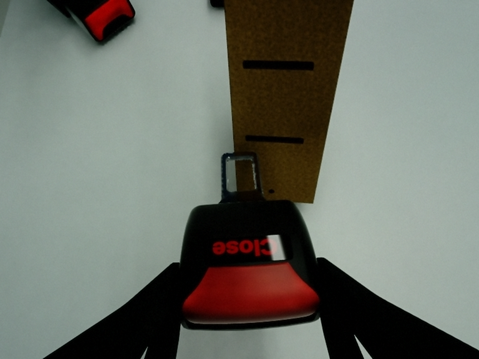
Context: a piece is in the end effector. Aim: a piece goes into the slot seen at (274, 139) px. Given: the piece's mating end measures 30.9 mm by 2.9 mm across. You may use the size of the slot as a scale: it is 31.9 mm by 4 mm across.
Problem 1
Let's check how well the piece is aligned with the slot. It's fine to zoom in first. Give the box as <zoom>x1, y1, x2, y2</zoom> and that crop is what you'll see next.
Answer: <zoom>120, 89, 390, 359</zoom>
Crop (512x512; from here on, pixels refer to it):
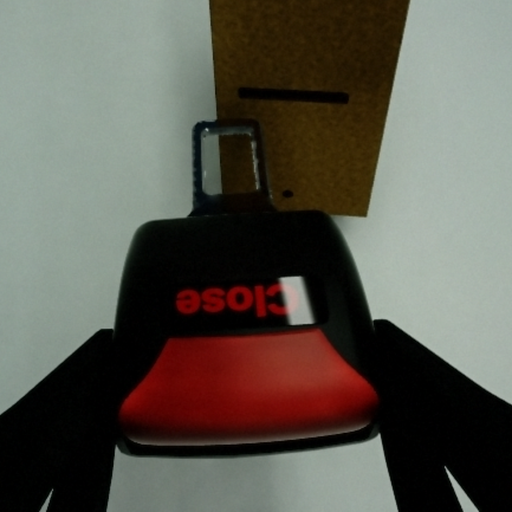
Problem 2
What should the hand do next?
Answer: Swing the piece's back end 11 degrees left, pivoting on its leading end. Move the piece 17.7 mm right and 4.9 mm closer to the camera. Then guide it straight in.
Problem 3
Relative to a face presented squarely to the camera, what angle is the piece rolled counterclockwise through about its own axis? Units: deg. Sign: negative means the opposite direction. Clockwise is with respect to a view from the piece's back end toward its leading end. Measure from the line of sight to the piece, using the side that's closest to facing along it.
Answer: -1
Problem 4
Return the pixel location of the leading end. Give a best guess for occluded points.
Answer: (226, 121)
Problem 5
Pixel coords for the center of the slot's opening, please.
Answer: (292, 95)
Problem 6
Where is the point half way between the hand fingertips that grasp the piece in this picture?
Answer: (243, 348)
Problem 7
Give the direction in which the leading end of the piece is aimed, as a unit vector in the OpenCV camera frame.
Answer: [-0.05, -0.73, 0.68]
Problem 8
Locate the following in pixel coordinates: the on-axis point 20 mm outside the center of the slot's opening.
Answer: (288, 141)
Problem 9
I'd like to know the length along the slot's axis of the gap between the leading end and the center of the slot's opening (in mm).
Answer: 10.1 mm
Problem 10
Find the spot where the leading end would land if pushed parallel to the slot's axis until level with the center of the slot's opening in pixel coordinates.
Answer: (231, 99)
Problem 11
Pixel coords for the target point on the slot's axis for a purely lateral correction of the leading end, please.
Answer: (290, 117)
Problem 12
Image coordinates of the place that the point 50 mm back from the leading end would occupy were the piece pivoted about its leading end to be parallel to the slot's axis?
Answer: (194, 263)
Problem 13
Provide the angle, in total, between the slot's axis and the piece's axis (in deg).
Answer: 11 degrees
